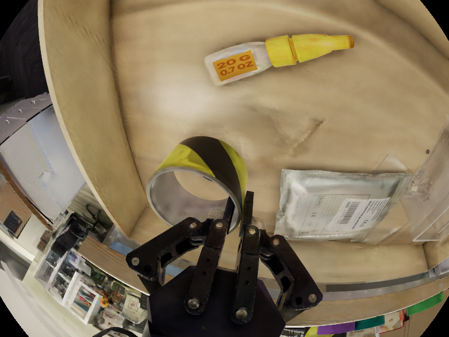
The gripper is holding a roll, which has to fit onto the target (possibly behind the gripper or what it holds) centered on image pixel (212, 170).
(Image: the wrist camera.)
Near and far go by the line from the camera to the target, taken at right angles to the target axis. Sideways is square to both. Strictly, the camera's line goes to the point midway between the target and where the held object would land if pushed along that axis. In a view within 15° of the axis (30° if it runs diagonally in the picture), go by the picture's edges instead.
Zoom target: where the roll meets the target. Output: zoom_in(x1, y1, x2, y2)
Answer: zoom_in(140, 120, 260, 240)
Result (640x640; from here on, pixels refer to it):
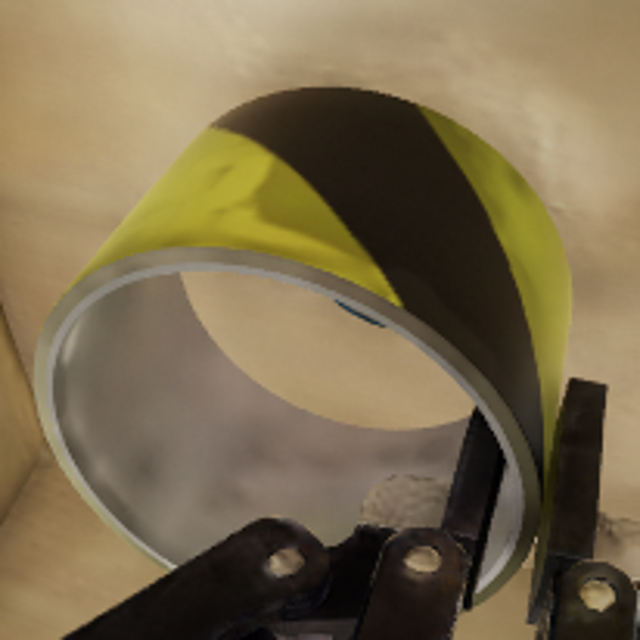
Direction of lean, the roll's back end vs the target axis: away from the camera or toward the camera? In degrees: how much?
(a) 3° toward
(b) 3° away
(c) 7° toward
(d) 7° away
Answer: c
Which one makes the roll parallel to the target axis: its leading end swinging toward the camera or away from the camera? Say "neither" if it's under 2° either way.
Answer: toward
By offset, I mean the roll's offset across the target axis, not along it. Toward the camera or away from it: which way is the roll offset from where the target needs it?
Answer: Toward
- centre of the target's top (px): x=387, y=271
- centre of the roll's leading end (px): x=355, y=285
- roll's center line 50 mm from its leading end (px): x=274, y=464
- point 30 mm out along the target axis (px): x=344, y=375
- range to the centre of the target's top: 19.9 cm
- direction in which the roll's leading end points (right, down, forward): [0.18, -0.55, 0.81]
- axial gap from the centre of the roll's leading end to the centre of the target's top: 1.06 cm
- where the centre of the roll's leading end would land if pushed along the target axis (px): x=370, y=252
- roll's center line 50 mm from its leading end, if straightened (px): x=267, y=485
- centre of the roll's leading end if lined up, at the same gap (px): x=373, y=305
